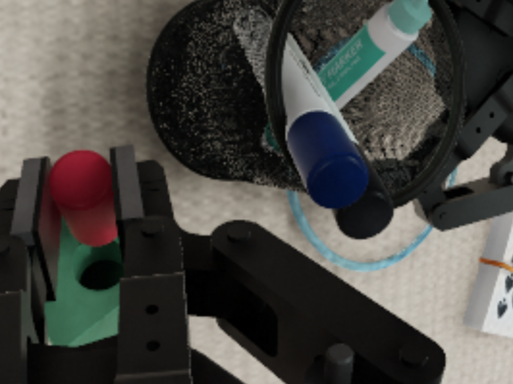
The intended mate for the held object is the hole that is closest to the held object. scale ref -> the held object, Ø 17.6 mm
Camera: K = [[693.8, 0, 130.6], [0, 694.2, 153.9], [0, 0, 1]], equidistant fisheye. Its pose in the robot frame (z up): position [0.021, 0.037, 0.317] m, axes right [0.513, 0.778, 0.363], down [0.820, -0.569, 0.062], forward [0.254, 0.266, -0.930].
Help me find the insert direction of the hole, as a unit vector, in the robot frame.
[0.65, 0.00, -0.76]

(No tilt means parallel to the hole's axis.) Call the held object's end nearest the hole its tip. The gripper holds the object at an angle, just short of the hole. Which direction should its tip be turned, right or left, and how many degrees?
Left, 2.5 degrees

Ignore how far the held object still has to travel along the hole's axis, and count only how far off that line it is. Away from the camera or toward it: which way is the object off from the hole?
away

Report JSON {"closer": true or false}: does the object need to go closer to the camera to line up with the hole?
{"closer": true}

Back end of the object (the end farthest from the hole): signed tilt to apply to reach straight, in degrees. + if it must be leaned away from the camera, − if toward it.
4.0°

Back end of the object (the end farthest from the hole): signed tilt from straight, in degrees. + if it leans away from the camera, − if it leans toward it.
-4.0°

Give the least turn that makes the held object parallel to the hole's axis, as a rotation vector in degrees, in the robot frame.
[-3, -3, -3]
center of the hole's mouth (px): (99, 263)
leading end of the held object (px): (96, 220)
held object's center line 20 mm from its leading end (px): (87, 197)
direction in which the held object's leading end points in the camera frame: [0.09, 0.42, 0.90]
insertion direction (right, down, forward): [0.06, 0.49, 0.87]
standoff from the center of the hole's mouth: 0.013 m
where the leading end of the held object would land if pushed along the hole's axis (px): (101, 237)
